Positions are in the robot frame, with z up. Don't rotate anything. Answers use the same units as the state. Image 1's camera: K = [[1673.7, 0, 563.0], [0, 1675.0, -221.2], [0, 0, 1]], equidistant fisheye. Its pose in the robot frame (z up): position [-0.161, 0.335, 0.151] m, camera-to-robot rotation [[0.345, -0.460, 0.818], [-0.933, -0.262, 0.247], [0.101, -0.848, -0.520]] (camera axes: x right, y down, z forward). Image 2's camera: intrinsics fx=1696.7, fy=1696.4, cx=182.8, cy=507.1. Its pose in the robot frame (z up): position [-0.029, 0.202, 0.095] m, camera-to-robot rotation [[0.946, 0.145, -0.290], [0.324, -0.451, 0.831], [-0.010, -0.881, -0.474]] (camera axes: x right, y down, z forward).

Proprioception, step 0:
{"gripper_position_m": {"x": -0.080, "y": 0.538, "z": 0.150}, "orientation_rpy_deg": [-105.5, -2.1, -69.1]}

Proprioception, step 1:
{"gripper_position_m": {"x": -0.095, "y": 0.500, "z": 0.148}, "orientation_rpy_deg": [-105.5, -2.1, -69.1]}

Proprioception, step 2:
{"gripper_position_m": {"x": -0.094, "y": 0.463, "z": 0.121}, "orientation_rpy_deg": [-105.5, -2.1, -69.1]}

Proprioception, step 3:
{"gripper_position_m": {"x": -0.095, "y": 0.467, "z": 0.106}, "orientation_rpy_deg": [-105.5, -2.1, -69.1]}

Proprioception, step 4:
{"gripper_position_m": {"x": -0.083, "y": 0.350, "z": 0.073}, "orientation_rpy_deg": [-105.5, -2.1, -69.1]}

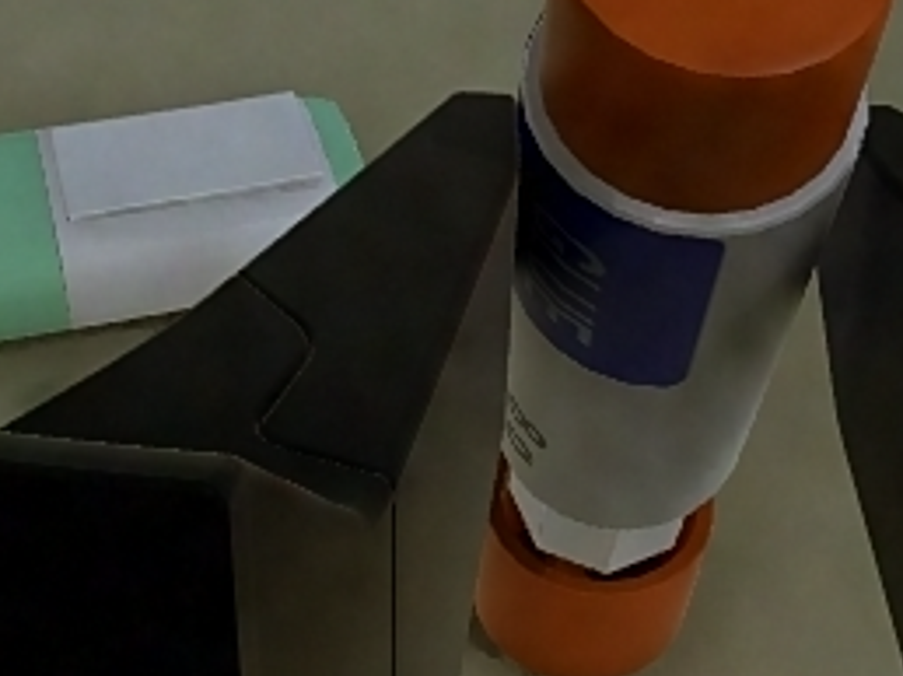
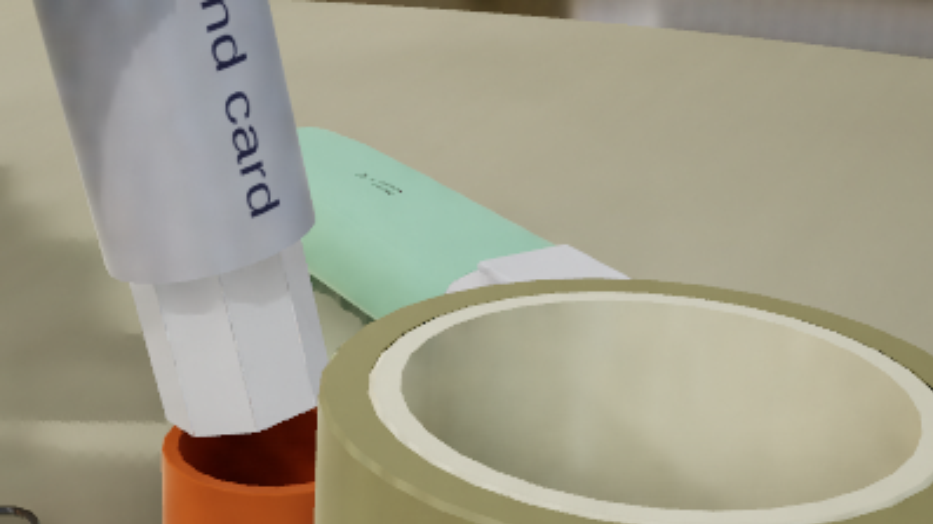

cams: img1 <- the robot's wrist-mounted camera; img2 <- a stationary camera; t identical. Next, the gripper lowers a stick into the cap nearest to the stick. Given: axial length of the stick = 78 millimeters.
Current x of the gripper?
-0.083
